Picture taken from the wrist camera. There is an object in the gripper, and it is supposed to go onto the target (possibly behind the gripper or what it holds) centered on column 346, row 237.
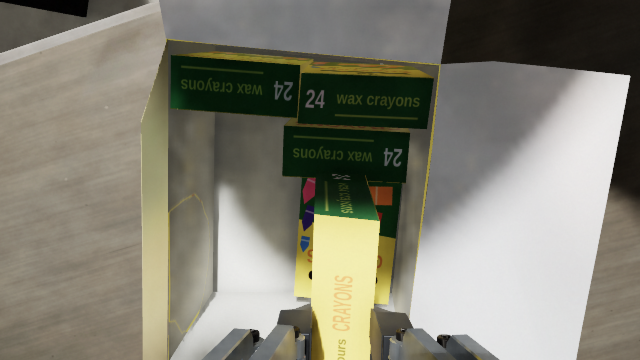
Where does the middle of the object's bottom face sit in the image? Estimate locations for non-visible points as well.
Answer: (336, 254)
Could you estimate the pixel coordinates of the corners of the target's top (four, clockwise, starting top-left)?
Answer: (302, 167), (403, 175), (387, 304), (292, 295)
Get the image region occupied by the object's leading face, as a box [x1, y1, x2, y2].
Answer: [310, 170, 365, 331]
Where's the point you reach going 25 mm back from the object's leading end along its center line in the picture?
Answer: (335, 275)
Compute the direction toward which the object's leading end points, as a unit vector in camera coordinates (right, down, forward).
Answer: [0.05, -0.28, 0.96]
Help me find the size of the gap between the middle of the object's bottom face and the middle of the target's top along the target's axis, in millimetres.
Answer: 69
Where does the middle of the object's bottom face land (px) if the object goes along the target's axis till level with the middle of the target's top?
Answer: (337, 218)
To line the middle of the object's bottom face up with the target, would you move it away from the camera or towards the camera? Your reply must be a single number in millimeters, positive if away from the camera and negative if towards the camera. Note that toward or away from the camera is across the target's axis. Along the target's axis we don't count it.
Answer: +14
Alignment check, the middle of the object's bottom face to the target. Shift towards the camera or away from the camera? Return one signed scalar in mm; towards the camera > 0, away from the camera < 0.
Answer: -14
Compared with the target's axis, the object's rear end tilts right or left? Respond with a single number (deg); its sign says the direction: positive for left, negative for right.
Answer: +1
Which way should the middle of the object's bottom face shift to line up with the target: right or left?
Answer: right
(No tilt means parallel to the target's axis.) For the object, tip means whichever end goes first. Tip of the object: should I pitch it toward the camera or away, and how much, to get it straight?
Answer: Away, 3°
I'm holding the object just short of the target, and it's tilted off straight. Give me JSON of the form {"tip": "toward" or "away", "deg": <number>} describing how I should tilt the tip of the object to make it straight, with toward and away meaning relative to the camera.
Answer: {"tip": "away", "deg": 3}
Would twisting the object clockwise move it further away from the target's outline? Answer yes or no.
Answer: No
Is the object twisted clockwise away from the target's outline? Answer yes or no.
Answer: No
